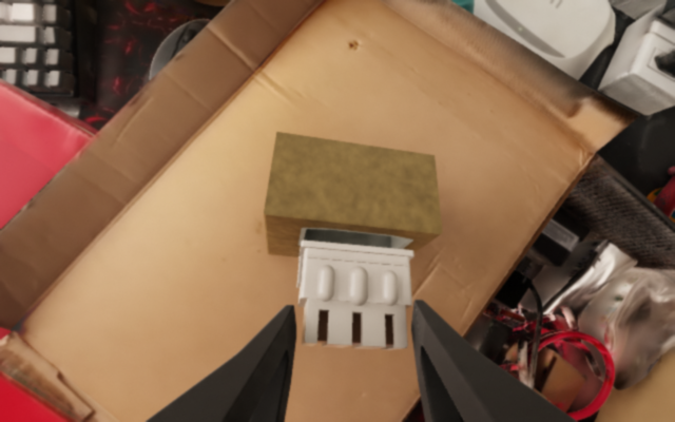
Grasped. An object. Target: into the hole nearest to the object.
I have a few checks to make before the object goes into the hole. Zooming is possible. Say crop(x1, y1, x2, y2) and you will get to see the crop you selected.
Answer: crop(280, 170, 520, 410)
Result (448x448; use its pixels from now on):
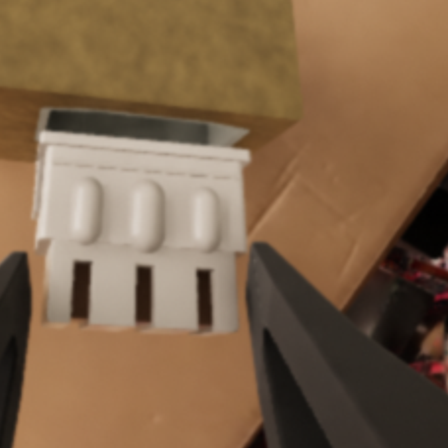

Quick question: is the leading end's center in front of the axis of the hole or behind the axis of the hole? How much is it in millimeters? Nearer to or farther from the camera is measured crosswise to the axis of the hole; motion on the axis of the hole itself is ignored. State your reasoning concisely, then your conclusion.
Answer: Leading end at (137, 156), hole at (137, 135)
Gap along the axis ≈ 8.7 mm
Pushed straight in, it lands at (138, 118)
Its miss has a component of 17.3 px toward the viewer
Scale that way ≈ 1.48 px/mm
Offset = 17.3 / 1.48 = 11.7 mm
=> in front, 11.7 mm

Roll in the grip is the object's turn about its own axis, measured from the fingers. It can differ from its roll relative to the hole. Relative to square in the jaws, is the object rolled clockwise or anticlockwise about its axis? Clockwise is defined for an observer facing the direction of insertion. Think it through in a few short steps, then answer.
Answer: Across its leading end, its midline runs from (38, 147) to (233, 164)
Square in the fingers, that would run from (39, 153) to (238, 158)
So it's rolled about 12° clockwise
=> clockwise

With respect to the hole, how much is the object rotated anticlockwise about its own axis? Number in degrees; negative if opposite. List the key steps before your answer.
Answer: Across its leading end, its midline runs from (38, 147) to (233, 164)
Matched to the hole, that would run from (38, 146) to (232, 165)
So it's rolled about 1° anticlockwise
=> 1

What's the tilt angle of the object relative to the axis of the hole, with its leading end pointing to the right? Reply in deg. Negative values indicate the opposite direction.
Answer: -1

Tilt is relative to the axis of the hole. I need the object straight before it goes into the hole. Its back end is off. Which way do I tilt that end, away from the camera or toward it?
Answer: Away from the camera.

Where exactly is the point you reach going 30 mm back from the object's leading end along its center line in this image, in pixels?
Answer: (135, 304)

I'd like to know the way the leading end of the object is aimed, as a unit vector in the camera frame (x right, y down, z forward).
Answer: [0.04, -0.89, 0.45]

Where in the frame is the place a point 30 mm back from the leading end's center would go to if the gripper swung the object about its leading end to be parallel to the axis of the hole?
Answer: (134, 304)

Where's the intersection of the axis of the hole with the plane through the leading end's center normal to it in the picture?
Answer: (136, 170)
